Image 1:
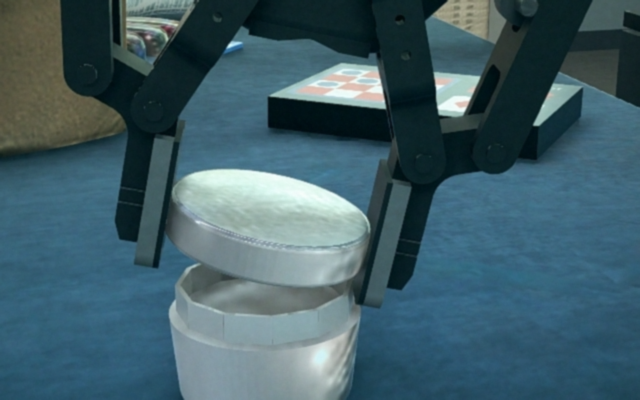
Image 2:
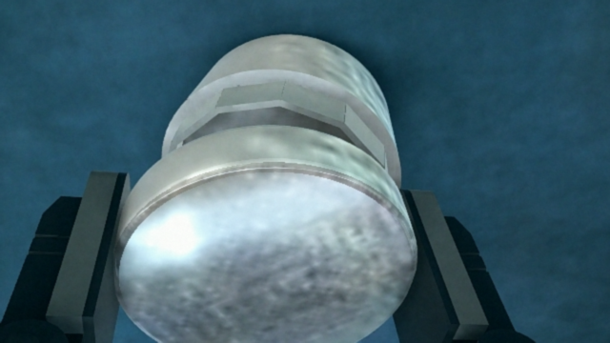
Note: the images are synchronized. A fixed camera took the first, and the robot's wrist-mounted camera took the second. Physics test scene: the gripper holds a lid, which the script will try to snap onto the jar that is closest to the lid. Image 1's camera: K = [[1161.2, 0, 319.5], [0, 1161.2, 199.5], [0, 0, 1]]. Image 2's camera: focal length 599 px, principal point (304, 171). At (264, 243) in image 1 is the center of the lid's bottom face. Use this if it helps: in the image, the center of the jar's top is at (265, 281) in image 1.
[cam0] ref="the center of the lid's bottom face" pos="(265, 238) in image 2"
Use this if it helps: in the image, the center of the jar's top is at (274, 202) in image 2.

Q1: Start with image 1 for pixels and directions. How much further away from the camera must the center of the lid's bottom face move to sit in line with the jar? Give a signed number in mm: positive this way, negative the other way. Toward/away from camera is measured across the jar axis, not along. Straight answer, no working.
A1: 0.2

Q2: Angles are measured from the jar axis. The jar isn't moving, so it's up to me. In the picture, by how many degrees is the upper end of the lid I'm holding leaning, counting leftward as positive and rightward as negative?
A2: -11.7°

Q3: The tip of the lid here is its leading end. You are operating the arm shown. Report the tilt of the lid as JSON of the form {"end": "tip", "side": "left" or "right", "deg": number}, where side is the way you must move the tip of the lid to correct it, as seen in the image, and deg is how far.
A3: {"end": "tip", "side": "right", "deg": 11.7}

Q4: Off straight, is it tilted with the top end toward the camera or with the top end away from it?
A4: Top toward

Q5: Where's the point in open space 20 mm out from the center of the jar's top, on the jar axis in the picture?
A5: (264, 214)

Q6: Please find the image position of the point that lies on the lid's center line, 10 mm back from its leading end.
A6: (271, 211)

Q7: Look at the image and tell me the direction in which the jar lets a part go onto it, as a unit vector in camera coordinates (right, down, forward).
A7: [0.00, 0.95, 0.31]

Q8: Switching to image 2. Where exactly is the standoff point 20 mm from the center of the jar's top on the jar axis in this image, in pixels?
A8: (259, 268)

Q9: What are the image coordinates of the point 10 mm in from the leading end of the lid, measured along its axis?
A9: (267, 276)

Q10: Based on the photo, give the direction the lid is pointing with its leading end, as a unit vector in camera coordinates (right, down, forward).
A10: [-0.09, -0.63, 0.77]

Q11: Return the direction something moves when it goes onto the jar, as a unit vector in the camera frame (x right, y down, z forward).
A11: [0.10, -0.58, 0.81]

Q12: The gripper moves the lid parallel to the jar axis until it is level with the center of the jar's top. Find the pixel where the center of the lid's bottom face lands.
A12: (274, 203)

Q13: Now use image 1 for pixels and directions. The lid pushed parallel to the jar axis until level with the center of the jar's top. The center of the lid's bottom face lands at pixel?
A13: (264, 281)
